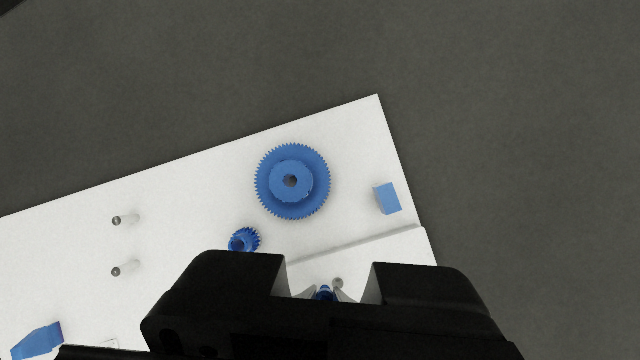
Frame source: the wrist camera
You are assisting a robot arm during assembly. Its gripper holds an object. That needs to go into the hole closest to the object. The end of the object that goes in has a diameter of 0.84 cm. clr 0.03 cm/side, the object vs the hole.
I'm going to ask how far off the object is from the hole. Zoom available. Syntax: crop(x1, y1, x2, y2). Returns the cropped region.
crop(270, 240, 370, 340)
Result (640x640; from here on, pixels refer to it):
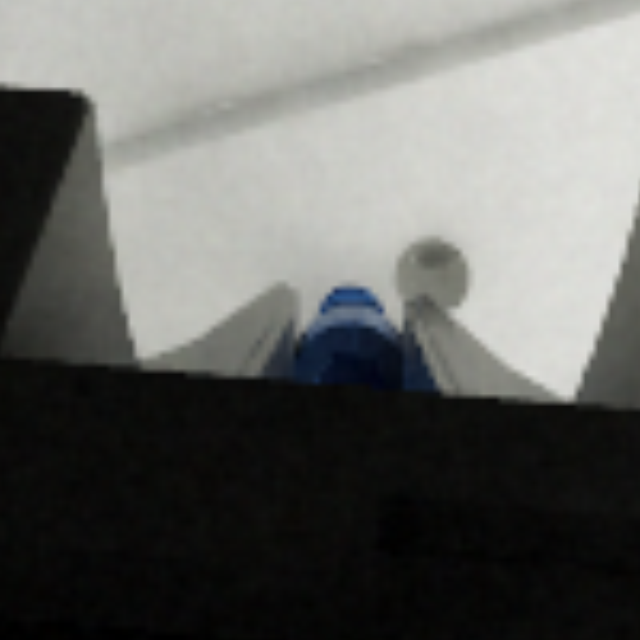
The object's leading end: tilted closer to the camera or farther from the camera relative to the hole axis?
farther
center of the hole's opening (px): (432, 277)
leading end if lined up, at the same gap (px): (432, 288)
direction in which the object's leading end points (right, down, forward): [0.04, 0.24, 0.97]
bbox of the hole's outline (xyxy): [394, 239, 470, 316]
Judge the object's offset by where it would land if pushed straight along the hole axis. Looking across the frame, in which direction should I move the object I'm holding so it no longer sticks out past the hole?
To the right.
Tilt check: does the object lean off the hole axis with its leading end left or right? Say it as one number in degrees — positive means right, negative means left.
-1
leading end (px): (351, 320)
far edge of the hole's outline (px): (431, 316)
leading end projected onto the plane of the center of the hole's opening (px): (352, 310)
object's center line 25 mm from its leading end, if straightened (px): (342, 432)
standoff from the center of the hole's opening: 2.8 mm
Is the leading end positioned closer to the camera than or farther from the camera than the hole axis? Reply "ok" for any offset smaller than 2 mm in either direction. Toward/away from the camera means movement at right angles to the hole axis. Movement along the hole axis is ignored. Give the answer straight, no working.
farther
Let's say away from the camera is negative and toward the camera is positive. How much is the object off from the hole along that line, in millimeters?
-4.2 mm
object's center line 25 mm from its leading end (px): (346, 378)
